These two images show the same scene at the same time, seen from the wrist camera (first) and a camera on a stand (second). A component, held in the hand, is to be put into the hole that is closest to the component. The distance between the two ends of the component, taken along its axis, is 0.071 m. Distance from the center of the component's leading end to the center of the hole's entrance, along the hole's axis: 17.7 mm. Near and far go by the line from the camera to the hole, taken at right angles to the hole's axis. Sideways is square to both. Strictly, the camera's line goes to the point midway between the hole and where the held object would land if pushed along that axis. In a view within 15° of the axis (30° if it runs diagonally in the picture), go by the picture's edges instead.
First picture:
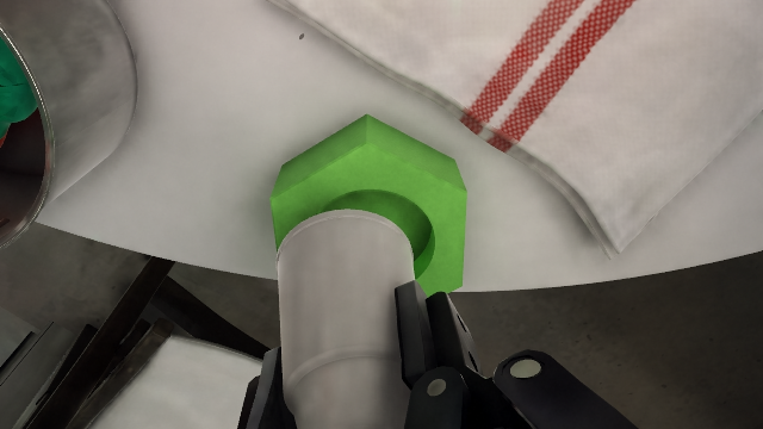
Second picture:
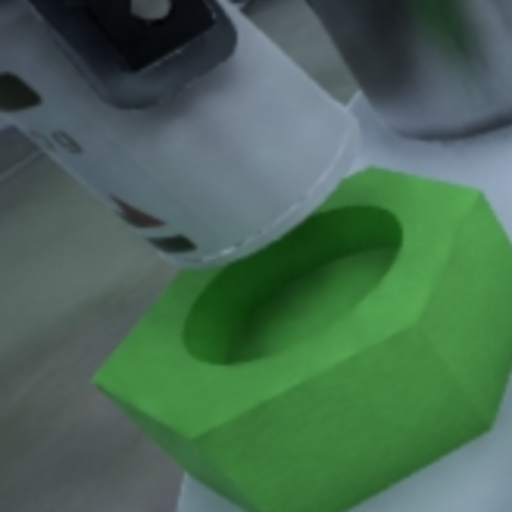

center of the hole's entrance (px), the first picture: (370, 245)
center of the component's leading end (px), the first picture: (345, 262)
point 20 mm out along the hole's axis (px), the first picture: (370, 274)
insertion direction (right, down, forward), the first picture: [-0.02, -0.46, 0.89]
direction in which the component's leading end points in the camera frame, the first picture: [-0.10, -0.56, 0.82]
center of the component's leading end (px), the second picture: (263, 184)
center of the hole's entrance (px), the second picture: (295, 277)
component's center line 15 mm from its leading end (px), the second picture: (209, 130)
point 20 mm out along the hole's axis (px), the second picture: (237, 202)
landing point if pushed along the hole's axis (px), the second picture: (311, 248)
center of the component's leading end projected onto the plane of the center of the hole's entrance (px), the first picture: (347, 236)
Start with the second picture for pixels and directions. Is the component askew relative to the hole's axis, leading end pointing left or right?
right
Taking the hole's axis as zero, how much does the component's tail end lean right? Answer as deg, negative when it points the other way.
-8.0
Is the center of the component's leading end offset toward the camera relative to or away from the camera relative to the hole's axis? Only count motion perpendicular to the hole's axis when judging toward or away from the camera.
away
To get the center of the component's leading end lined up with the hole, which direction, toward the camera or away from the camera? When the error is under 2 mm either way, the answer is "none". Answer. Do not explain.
toward
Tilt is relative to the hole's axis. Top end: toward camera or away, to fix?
away
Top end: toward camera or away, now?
toward
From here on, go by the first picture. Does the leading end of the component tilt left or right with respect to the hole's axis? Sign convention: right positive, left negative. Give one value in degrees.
-4.9
